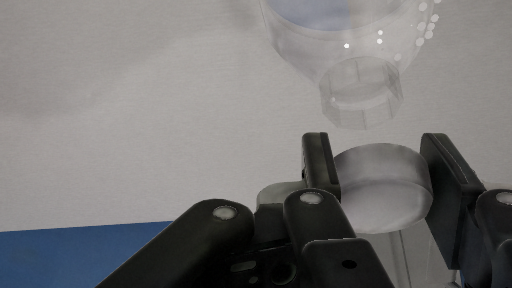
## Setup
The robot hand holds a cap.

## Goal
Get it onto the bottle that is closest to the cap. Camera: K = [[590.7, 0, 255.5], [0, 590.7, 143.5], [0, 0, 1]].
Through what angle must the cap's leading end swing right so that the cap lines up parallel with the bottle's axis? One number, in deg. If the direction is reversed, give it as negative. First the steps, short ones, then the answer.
Leading end at [373, 172]
10 mm back along its center line: [377, 203]
If it were straight, that would be at [378, 203]
The difference has a component of 0.8 px left
At about 3.74 px/mm, that's 0.8 / 3.74 = 0.2 mm
Its rear end leans asin(0.2 / 10) = 1° that way, so its leading end points right
So: -1
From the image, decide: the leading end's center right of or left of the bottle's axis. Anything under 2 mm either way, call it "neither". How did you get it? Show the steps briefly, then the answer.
Leading end at [373, 172], bottle at [362, 106]
Gap along the axis ≈ 21.9 mm
Pushed straight on, it lands at [364, 112]
Its miss has a component of 0.8 px right
Scale that way ≈ 3.37 px/mm
Offset = 0.8 / 3.37 = 0.2 mm
So: neither
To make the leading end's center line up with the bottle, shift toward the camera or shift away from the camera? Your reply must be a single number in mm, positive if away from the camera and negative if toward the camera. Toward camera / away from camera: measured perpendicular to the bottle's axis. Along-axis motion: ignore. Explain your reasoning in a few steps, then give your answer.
Leading end at [373, 172], bottle at [362, 106]
Gap along the axis ≈ 21.9 mm
Pushed straight on, it lands at [364, 112]
Its miss has a component of 5.3 px away from the camera
Scale that way ≈ 2.05 px/mm
Offset = 5.3 / 2.05 = 2.6 mm
So: -2.6
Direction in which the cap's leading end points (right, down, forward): [0.01, -0.80, 0.60]
